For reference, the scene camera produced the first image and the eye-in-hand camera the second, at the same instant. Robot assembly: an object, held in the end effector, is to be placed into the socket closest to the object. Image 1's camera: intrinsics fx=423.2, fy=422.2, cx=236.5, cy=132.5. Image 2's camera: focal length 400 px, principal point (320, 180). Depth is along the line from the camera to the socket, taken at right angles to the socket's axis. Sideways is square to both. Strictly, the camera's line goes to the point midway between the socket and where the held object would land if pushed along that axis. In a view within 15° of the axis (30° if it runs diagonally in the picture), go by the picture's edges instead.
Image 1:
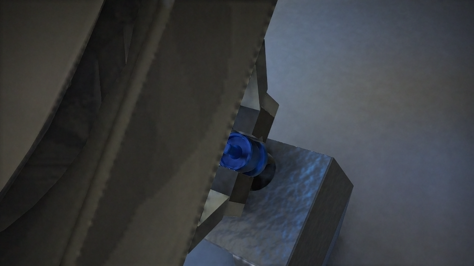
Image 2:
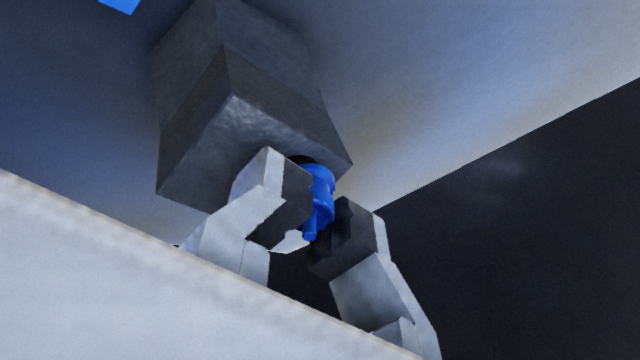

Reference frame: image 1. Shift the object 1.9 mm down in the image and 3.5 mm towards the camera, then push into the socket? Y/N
No. Tilt the object's tail end 7 deg up in the image and 12 deg away from the camera, pivoting on its leading end. Then make that move, and slide it straight in.
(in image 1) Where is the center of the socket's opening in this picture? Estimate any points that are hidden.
(255, 170)
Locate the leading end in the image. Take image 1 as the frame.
(249, 158)
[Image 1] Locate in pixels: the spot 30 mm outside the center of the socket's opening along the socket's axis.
(217, 137)
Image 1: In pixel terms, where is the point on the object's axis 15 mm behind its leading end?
(234, 151)
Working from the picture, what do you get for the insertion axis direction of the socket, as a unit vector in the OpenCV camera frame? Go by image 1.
[0.45, 0.42, 0.79]
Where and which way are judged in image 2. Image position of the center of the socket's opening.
(295, 176)
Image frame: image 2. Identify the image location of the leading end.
(310, 180)
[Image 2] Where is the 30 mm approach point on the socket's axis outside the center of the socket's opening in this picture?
(319, 251)
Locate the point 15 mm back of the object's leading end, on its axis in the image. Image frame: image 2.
(309, 217)
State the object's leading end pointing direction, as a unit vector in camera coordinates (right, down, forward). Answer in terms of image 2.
[0.00, -0.66, 0.75]
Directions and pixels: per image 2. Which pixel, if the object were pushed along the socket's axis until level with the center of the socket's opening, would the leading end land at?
(308, 173)
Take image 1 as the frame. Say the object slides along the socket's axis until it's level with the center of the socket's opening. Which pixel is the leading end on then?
(253, 161)
